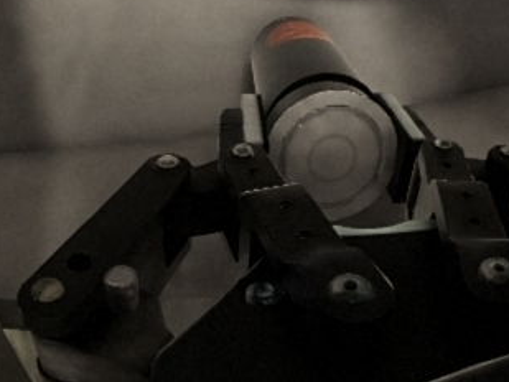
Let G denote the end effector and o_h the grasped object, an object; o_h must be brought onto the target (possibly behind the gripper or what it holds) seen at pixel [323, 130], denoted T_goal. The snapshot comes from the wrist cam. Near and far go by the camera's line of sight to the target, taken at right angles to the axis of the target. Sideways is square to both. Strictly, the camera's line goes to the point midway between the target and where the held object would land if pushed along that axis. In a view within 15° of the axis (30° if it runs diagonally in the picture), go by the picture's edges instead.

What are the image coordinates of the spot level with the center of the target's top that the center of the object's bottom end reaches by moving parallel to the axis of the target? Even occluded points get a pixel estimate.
(319, 133)
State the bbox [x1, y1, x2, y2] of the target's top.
[262, 72, 382, 183]
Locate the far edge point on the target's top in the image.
(342, 178)
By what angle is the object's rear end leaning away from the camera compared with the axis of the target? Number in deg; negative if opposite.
-7
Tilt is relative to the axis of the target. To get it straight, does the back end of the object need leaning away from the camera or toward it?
Away from the camera
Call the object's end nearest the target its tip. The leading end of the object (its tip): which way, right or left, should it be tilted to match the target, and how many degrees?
Right, 4°
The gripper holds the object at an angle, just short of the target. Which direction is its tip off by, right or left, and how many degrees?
Left, 4 degrees
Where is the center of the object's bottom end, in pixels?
(323, 144)
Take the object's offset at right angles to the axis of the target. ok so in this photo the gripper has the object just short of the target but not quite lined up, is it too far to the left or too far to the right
too far to the left
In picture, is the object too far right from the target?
No
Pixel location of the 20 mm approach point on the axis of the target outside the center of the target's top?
(335, 159)
